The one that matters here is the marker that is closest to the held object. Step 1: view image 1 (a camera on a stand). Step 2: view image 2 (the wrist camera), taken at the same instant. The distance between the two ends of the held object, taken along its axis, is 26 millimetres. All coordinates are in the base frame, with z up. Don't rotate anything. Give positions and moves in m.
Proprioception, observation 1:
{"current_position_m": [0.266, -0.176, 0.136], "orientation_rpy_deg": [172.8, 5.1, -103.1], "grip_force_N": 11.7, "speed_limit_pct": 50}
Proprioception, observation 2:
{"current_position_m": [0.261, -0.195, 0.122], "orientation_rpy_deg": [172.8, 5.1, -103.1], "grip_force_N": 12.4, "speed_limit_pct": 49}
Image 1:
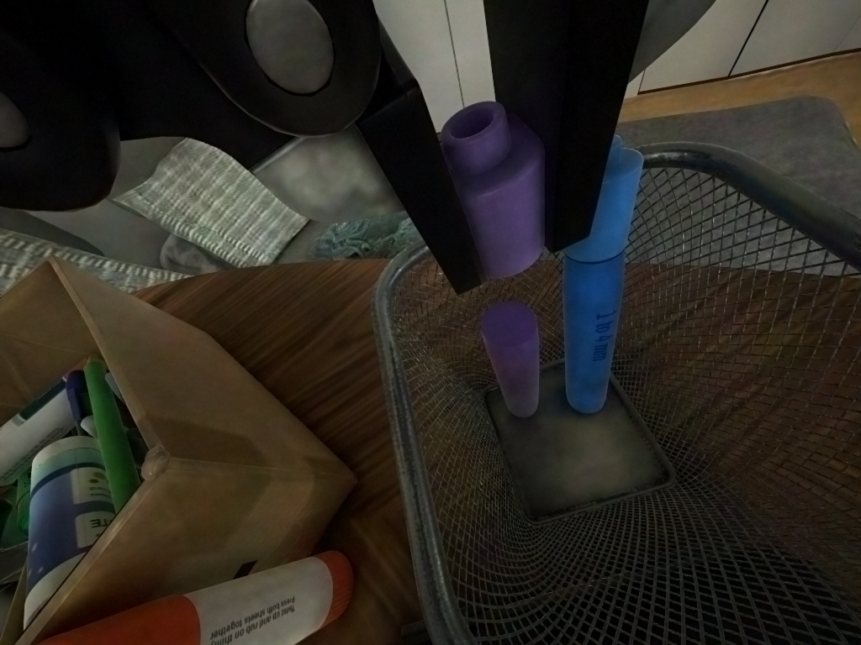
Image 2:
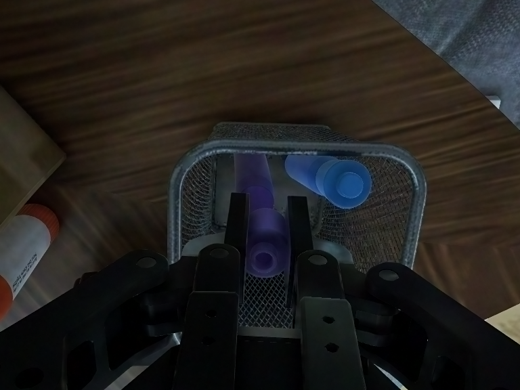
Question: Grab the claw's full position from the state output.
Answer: [0.261, -0.195, 0.122]

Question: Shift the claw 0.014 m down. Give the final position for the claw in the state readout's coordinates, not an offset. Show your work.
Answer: Now at [0.261, -0.195, 0.122]
Move by [0.000, 0.000, -0.014]
x: 0.261 + 0.000 = 0.261
y: -0.195 + 0.000 = -0.195
z: 0.122 - 0.014 = 0.108
Final answer: [0.261, -0.195, 0.108]
